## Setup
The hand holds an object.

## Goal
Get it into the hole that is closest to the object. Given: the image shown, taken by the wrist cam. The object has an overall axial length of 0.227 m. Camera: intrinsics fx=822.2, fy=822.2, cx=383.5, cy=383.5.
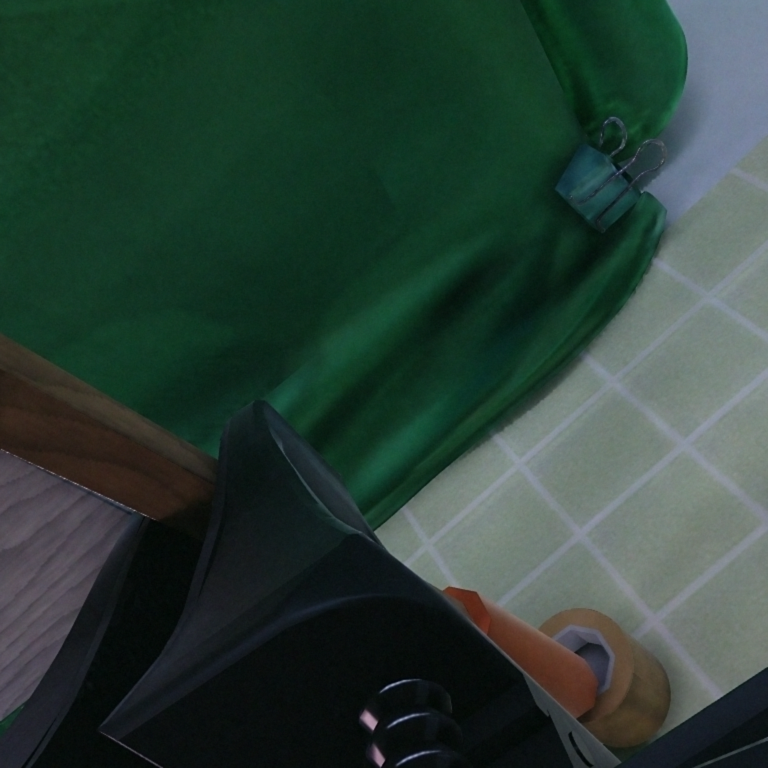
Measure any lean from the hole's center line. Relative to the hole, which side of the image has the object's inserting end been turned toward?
Left
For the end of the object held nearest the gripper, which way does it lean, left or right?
right
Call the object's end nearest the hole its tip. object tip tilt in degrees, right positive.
-3
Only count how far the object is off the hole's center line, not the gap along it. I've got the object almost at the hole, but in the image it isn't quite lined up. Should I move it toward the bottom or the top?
top
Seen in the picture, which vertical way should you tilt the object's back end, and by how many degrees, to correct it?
Up, 4°
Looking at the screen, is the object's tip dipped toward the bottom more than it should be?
No
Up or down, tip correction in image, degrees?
Down 4°
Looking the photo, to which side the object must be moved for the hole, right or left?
Right
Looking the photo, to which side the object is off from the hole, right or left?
Left
